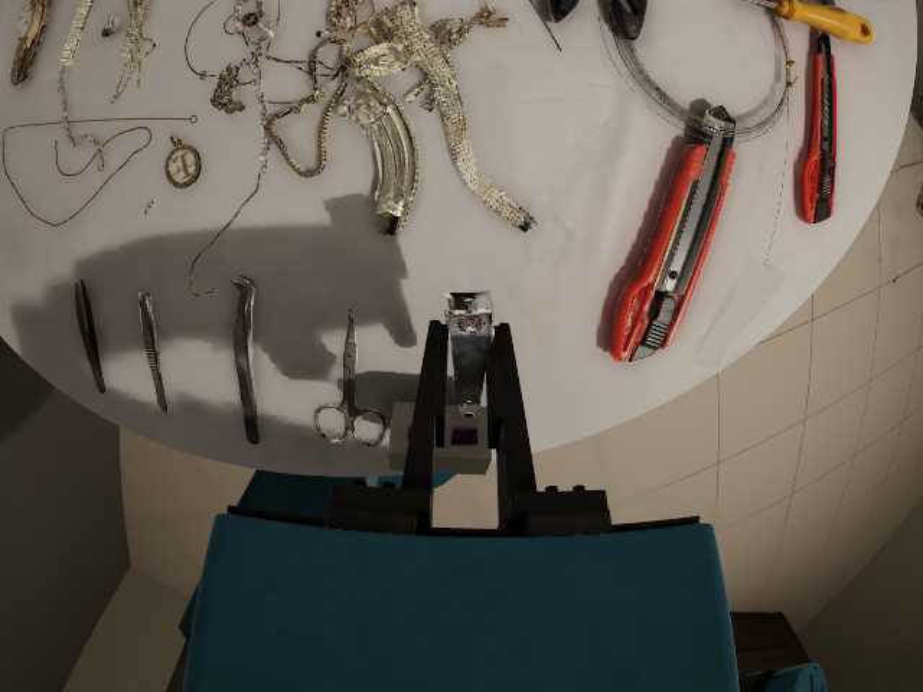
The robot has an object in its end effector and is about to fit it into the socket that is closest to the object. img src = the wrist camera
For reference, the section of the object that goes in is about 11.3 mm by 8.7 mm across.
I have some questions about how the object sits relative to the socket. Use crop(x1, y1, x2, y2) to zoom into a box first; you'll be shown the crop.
crop(400, 360, 550, 510)
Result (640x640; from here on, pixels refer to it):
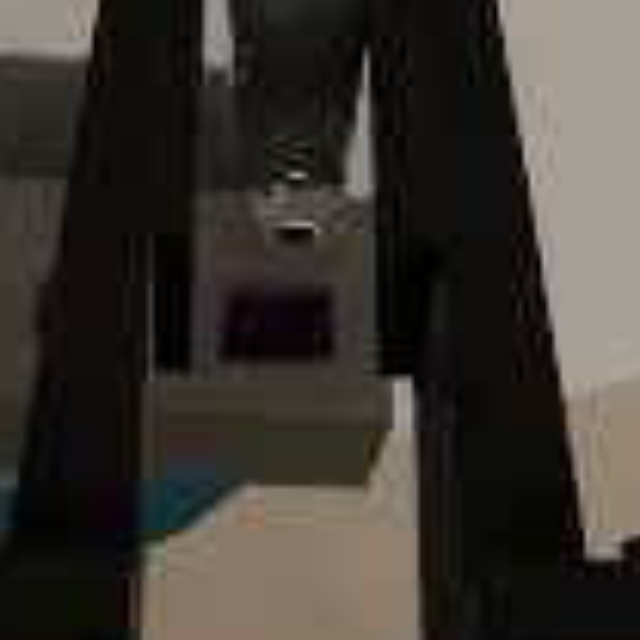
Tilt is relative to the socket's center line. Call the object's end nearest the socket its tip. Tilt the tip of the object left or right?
Left
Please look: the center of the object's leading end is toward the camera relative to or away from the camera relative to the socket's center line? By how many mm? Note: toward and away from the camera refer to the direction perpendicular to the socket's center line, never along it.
away, 2.8 mm
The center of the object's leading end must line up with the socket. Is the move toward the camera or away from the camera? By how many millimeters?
toward, 2.8 mm
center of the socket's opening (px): (278, 323)
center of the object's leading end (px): (296, 225)
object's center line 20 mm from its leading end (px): (299, 126)
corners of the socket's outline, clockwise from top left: (224, 281), (332, 287), (333, 364), (223, 359)
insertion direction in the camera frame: [-0.10, 0.62, 0.77]
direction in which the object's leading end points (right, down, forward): [0.00, 0.64, 0.77]
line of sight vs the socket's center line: 28 degrees
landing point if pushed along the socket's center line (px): (278, 302)
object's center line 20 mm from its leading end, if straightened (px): (318, 129)
